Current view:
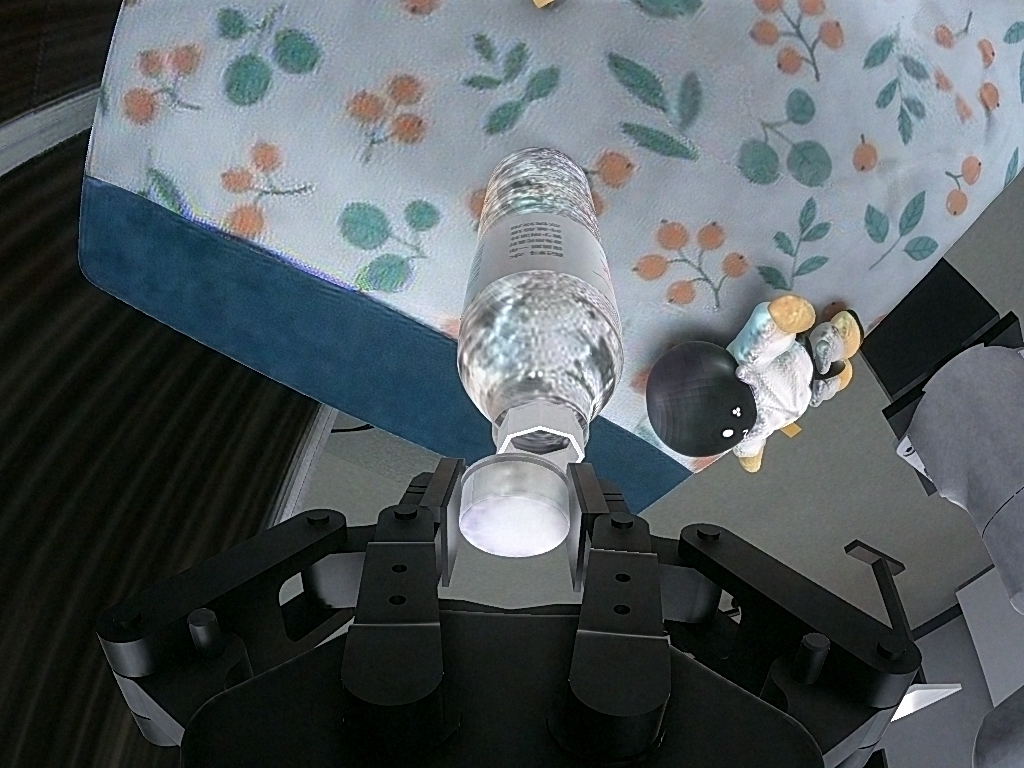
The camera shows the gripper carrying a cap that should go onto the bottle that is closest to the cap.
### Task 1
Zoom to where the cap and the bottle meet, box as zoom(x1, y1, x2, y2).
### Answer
zoom(380, 370, 610, 600)
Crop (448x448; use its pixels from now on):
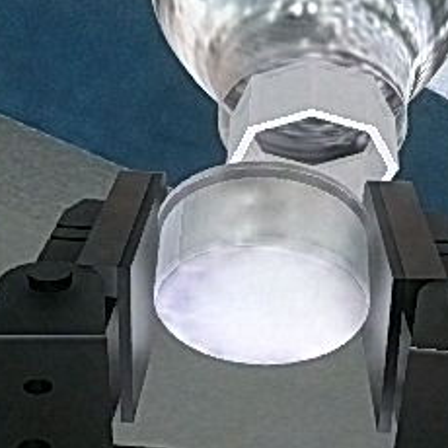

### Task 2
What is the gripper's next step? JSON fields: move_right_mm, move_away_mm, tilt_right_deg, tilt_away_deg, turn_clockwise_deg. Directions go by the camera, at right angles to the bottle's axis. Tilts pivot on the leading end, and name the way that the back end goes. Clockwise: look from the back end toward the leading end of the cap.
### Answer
{"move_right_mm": 7.0, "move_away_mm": -2.7, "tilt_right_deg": 0, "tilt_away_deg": 2, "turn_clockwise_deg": 0}
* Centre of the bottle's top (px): (312, 169)
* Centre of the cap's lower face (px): (263, 232)
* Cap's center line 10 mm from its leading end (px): (261, 288)
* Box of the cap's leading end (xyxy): [156, 160, 371, 295]
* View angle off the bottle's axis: 49.1°
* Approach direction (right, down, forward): [0.04, -0.66, 0.75]
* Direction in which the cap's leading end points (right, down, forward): [0.03, -0.64, 0.77]
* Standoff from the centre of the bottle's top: 10.2 mm
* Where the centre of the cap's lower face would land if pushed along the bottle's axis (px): (266, 179)
